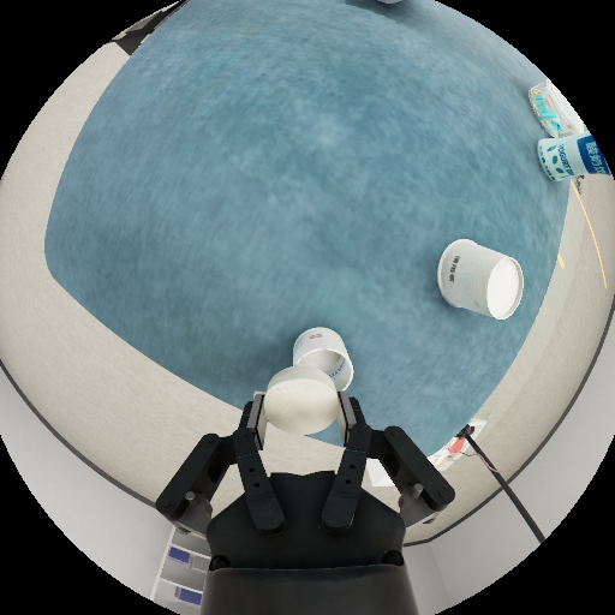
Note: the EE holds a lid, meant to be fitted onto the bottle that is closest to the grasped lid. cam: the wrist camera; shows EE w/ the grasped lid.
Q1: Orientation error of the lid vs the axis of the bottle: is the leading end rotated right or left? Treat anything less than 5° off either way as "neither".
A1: neither

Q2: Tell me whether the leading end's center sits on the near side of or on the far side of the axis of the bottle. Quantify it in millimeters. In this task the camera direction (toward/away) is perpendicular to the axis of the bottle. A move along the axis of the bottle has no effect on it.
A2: far side, 10 mm

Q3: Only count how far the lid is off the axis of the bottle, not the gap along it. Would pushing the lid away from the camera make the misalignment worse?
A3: Yes
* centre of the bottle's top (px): (323, 375)
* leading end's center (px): (301, 394)
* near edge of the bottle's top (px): (321, 347)
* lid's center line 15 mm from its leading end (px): (301, 406)
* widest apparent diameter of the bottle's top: 61 px
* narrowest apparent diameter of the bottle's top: 50 px
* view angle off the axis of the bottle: 33°
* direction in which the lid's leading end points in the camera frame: [-0.03, -0.28, 0.96]
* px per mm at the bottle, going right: 1.3
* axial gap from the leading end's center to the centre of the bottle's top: 10 mm
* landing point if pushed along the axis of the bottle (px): (301, 387)
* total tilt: 1°
